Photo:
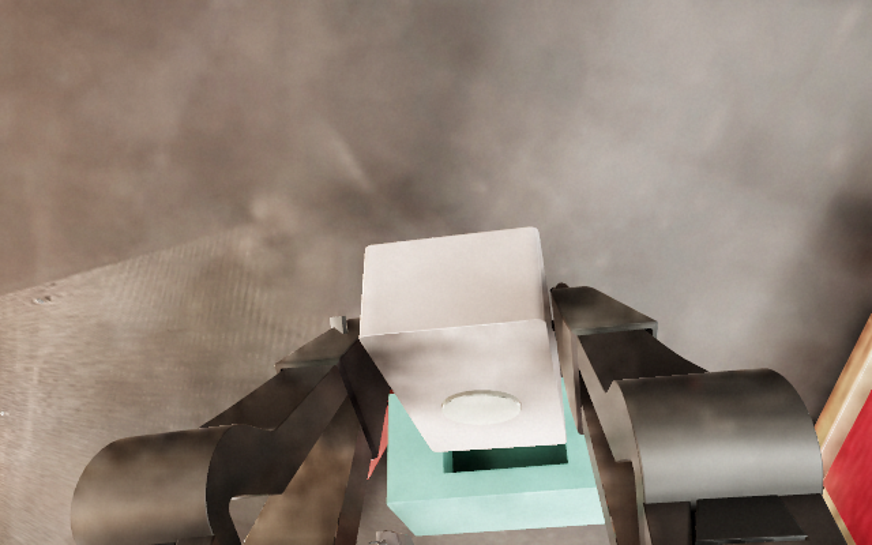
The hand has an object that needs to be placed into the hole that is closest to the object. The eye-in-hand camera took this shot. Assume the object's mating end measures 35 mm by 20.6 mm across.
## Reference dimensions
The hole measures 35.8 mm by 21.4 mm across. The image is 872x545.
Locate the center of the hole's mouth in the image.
[502, 432]
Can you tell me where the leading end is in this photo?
[497, 410]
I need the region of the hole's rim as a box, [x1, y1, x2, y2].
[441, 393, 568, 473]
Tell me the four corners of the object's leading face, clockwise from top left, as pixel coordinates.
[433, 379], [560, 369], [566, 444], [433, 452]
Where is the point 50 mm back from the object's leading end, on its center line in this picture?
[465, 324]
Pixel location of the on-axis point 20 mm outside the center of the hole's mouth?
[493, 407]
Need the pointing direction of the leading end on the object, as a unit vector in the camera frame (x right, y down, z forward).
[0.20, 0.52, 0.83]
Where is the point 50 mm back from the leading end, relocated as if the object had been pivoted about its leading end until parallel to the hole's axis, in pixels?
[467, 321]
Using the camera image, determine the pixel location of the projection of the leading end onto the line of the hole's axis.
[492, 404]
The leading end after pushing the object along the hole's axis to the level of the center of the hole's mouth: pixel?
[506, 438]
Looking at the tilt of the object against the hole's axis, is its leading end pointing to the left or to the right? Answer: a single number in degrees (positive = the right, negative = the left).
+1
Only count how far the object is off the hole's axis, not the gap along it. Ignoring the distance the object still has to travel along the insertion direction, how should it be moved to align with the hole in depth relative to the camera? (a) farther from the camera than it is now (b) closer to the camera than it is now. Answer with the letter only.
a
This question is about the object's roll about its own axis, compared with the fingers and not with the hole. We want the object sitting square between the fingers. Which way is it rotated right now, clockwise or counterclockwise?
Right now it's rotated clockwise, by 2°.
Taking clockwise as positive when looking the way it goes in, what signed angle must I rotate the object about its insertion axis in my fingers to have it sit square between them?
-2°
